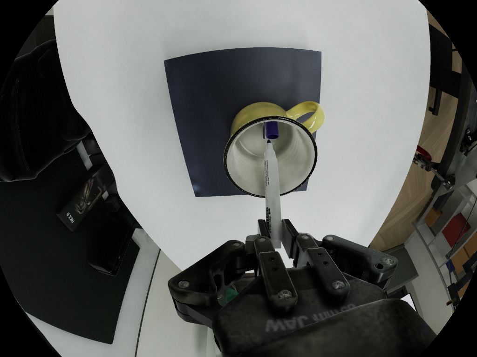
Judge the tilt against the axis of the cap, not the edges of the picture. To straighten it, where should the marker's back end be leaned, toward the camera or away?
It should be leaned away from the camera.
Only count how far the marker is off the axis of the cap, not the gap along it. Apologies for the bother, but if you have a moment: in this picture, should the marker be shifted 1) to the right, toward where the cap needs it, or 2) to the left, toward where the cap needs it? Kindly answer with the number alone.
1
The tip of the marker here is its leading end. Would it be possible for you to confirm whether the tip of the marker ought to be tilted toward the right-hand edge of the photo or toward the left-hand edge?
It ought to be tilted toward the right-hand edge.
